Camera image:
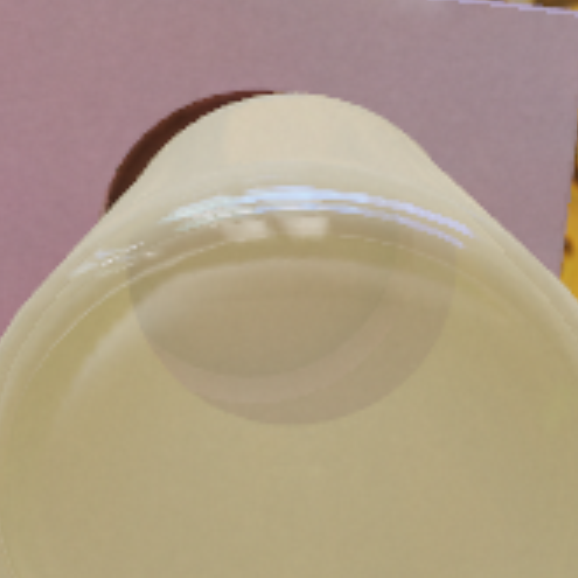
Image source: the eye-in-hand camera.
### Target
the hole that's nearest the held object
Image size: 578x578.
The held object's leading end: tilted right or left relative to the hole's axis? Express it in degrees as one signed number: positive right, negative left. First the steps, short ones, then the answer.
Leading end at (291, 269)
50 mm back along its center line: (294, 329)
If it were straight, that would be at (317, 329)
The difference has a component of 22.5 px left
At about 5.71 px/mm, that's 22.5 / 5.71 = 3.9 mm
Its back end leans asin(3.9 / 50) = 4° that way, so its leading end points right
=> +4
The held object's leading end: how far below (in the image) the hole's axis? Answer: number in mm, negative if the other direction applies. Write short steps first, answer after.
Leading end at (291, 269), hole at (256, 251)
Gap along the axis ≈ 28.8 mm
Pushed straight in, it lands at (281, 245)
Its miss has a component of 5.4 px toward the top of the picture
Scale that way ≈ 3.89 px/mm
Offset = 5.4 / 3.89 = 1.4 mm
=> -1.4
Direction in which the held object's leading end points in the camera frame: [-0.03, -0.05, 1.00]
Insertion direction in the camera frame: [-0.11, -0.05, 0.99]
